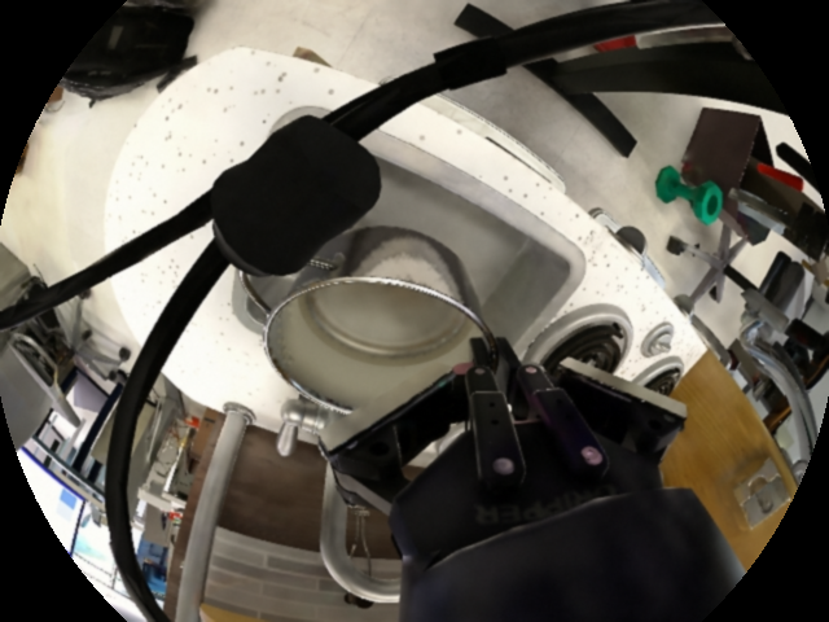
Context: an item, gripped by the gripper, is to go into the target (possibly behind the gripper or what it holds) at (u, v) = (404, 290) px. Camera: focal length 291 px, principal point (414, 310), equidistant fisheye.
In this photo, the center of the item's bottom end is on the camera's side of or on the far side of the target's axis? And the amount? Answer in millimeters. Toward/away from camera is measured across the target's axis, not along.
camera's side, 2.3 mm
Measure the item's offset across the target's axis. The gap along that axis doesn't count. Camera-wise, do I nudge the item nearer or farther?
farther
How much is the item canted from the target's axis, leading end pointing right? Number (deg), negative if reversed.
+4
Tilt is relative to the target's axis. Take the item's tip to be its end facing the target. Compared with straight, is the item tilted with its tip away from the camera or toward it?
It's tilted with its tip toward the camera.
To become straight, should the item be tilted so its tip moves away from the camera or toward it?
It should be tilted so its tip moves away from the camera.
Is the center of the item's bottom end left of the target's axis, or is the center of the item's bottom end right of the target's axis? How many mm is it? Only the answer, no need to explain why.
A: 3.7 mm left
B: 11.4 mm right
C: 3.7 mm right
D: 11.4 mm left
D
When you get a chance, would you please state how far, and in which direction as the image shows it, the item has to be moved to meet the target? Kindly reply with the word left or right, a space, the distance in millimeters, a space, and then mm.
right 11.4 mm
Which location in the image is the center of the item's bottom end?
(387, 297)
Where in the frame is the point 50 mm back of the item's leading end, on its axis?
(379, 355)
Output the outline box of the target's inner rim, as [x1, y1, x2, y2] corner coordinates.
[244, 123, 576, 392]
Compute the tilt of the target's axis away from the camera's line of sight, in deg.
32°
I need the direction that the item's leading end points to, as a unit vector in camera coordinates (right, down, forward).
[0.03, -0.69, 0.72]
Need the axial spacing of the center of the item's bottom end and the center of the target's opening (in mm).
12.4 mm
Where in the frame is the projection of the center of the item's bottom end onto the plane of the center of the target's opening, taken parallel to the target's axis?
(388, 288)
